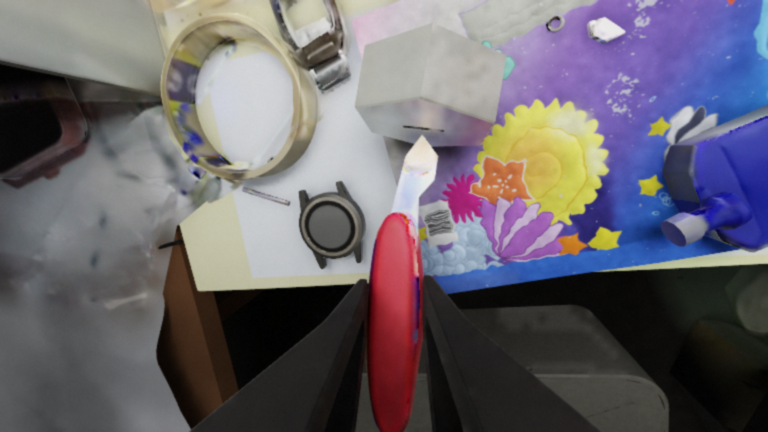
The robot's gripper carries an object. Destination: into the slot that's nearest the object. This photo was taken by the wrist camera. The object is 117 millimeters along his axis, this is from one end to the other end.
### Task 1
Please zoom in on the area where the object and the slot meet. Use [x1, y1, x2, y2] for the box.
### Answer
[360, 100, 520, 260]
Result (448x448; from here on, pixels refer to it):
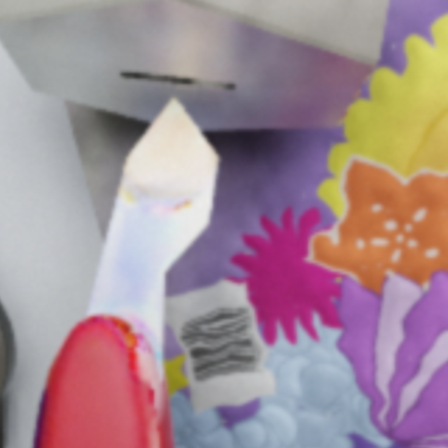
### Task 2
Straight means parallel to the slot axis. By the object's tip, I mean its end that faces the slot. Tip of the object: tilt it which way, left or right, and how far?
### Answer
4° to the right
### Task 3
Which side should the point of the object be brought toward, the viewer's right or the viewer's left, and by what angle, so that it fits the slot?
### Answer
The viewer's right, 4°
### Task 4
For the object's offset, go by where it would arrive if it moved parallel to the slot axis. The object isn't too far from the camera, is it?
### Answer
Yes, it is.
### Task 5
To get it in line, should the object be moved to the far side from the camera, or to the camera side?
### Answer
To the camera side, 4.2 mm.
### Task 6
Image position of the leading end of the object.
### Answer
[175, 97]
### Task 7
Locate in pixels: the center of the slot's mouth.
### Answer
[176, 80]
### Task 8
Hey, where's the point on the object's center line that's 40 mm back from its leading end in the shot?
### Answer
[149, 382]
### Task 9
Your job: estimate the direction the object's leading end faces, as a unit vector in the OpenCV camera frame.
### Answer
[0.09, -1.00, -0.01]
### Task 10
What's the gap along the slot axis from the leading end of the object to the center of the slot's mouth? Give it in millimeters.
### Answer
1.2 mm
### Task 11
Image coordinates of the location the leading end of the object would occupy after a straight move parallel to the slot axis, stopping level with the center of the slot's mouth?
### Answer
[176, 89]
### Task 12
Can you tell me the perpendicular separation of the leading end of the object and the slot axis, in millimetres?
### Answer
4.2 mm
